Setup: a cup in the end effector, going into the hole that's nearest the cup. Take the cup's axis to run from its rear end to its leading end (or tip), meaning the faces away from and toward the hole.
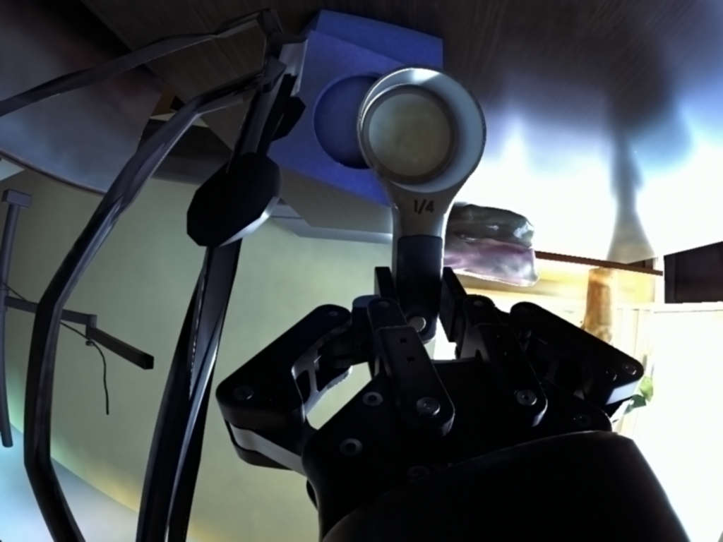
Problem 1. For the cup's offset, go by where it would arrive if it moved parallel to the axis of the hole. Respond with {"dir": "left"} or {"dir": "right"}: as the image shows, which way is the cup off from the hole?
{"dir": "right"}
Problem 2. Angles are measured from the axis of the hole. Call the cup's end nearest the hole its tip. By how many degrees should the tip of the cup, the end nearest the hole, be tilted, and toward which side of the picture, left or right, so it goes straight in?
4° to the right
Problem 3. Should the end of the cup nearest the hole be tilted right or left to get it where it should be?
right
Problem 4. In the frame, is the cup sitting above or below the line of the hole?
Below
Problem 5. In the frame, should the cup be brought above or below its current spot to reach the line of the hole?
Above
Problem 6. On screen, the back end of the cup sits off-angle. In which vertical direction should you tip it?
Down
